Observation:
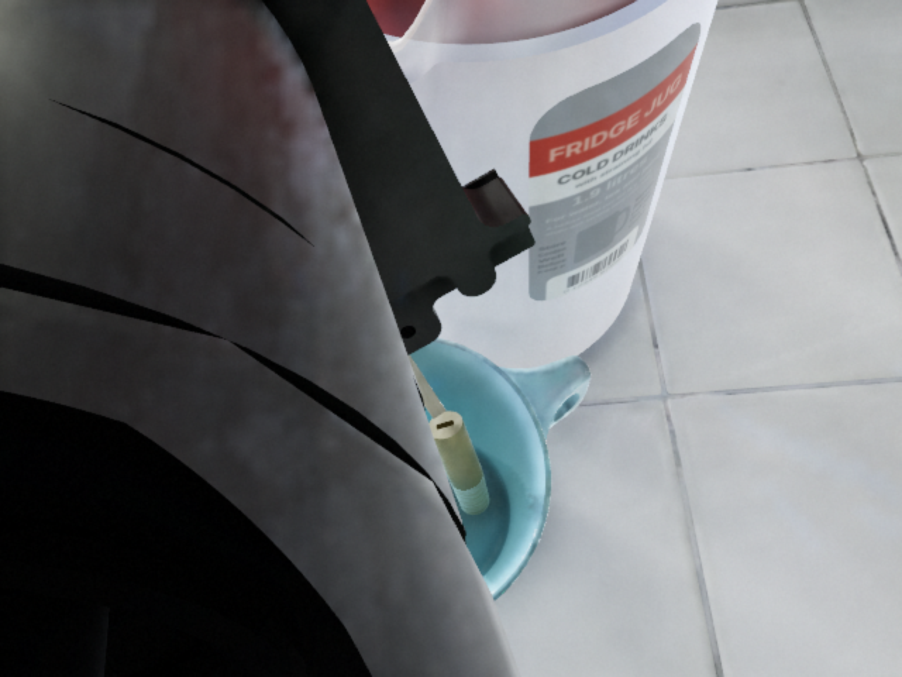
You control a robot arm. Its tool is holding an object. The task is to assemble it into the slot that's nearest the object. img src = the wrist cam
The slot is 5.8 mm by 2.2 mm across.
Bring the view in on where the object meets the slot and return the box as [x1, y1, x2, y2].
[360, 330, 510, 480]
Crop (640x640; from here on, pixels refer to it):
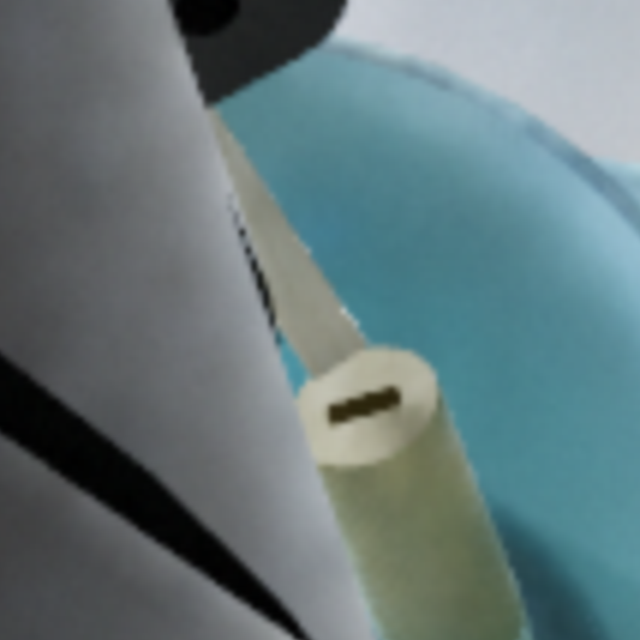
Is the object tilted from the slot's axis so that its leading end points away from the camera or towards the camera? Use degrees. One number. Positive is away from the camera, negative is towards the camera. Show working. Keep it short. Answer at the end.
If it were straight, the object would be seen about 46° from end-on
It's seen about 58° from end-on
Its rear end leans 58 - 46 = 12° away from the camera, so its leading end points towards the camera
Answer: -12
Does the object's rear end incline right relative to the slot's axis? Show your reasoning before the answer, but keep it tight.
Leading end at [338, 359]
10 mm back along its center line: [275, 262]
If it were straight, that would be at [300, 268]
The difference has a component of 21.5 px left
At about 13.66 px/mm, that's 21.5 / 13.66 = 1.6 mm
Its rear end leans asin(1.6 / 10) = 9° that way, so its leading end points right
Answer: no
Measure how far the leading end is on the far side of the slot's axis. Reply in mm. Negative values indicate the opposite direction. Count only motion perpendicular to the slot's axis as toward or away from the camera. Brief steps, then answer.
Leading end at [338, 359], slot at [363, 405]
Gap along the axis ≈ 3.5 mm
Pushed straight in, it lands at [351, 390]
Its miss has a component of 18.4 px away from the camera
Scale that way ≈ 9.46 px/mm
Offset = 18.4 / 9.46 = 1.9 mm
Answer: 1.9
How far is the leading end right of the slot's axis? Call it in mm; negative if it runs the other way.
-0.4
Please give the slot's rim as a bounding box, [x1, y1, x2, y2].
[325, 384, 402, 427]
